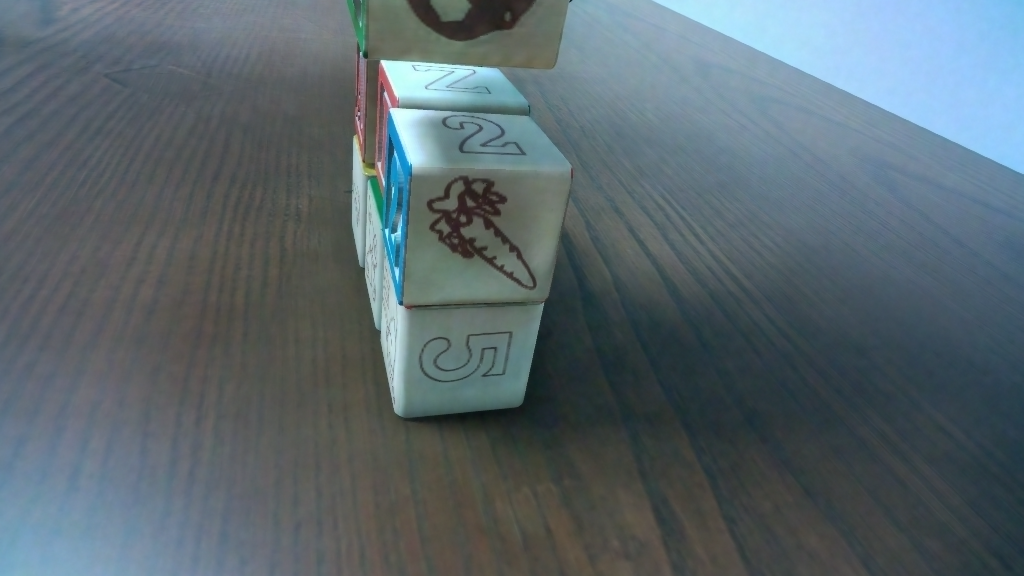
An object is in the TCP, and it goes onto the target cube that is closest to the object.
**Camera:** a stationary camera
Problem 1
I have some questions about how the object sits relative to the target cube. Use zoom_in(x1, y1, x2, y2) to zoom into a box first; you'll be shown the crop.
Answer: zoom_in(200, 0, 710, 510)
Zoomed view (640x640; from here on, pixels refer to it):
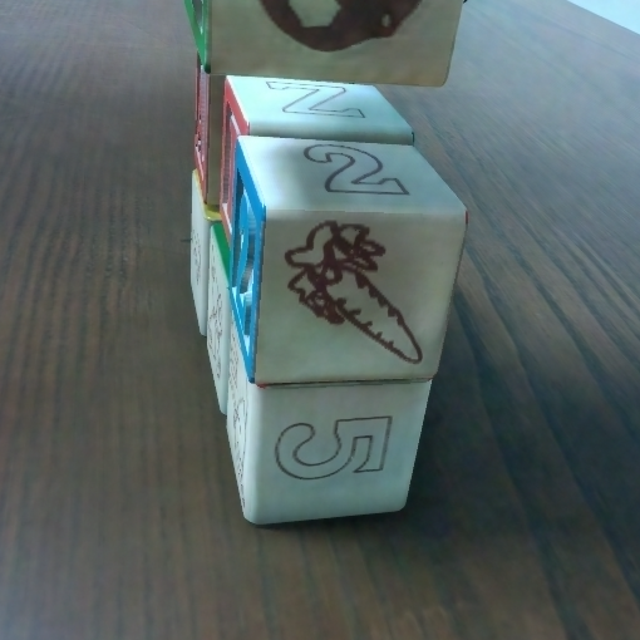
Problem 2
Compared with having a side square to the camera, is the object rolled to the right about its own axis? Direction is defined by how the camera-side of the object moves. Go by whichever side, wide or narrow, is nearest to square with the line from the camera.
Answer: yes
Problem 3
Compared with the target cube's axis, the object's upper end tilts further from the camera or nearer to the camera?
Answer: nearer
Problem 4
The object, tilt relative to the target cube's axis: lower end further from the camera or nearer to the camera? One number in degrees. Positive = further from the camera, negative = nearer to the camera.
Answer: 5
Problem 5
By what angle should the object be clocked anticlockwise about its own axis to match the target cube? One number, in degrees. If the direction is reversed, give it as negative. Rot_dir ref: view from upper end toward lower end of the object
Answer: -1
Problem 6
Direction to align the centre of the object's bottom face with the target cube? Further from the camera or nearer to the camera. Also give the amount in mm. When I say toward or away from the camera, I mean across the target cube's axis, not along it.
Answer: further, 1.8 mm
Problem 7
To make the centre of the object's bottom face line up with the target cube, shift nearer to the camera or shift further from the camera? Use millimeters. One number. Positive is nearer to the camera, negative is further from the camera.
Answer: -1.8
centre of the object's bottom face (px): (307, 46)
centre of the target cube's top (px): (347, 168)
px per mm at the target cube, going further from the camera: 2.3
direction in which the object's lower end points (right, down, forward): [-0.16, 0.78, 0.61]
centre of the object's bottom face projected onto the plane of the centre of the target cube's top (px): (296, 166)
